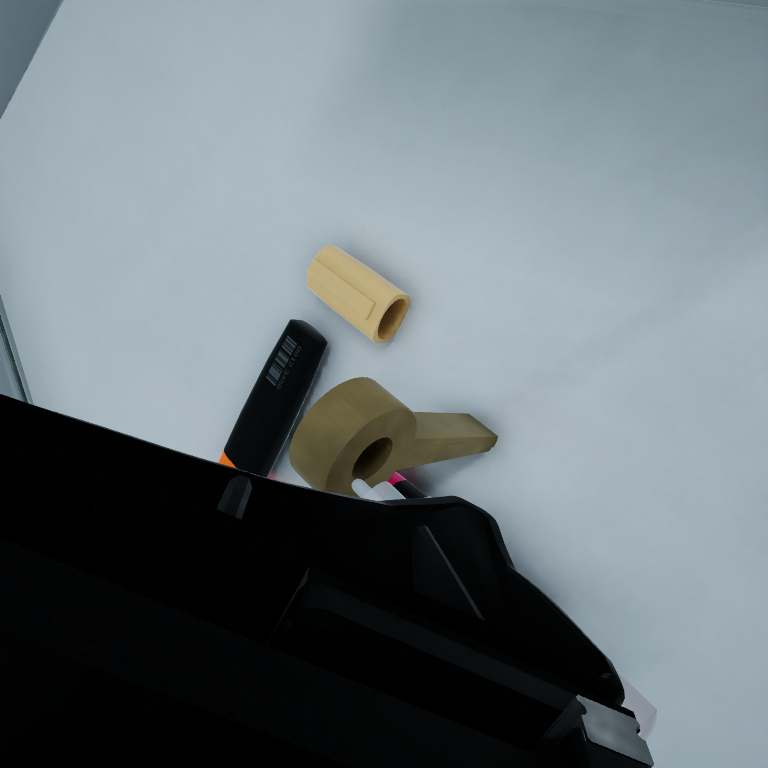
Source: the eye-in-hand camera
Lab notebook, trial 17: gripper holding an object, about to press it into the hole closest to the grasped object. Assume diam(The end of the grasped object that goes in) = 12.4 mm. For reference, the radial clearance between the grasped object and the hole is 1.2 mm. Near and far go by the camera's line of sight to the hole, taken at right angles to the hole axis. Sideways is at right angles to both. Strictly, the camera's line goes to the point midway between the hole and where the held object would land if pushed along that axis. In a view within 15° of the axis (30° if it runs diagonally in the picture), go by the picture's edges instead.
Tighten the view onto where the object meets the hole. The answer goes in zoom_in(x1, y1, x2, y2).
zoom_in(250, 420, 410, 580)
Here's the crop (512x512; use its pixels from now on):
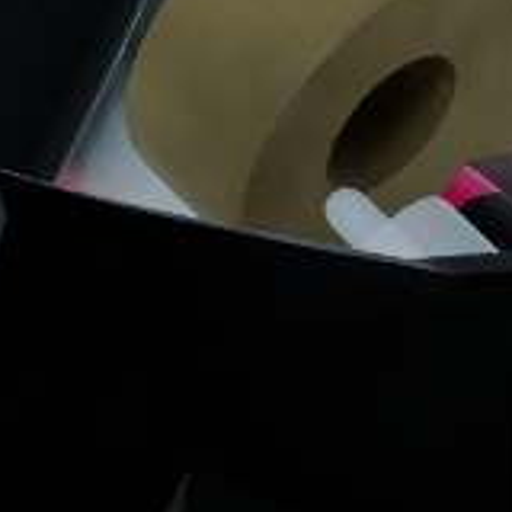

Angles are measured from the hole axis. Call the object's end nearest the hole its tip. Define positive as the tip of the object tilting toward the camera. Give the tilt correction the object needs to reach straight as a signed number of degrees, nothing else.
-3.8

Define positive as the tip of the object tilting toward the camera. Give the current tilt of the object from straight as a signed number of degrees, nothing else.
3.8

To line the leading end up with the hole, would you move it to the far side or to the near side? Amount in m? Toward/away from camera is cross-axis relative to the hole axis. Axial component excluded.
far side, 0.0003 m
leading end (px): [332, 195]
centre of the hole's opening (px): [392, 125]
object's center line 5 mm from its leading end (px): [371, 233]
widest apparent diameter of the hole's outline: 172 px
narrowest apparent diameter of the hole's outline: 77 px
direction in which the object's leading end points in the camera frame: [-0.68, -0.58, 0.45]
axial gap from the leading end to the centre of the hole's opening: 0.0004 m
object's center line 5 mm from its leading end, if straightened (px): [370, 232]
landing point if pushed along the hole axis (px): [329, 192]
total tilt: 3.9°
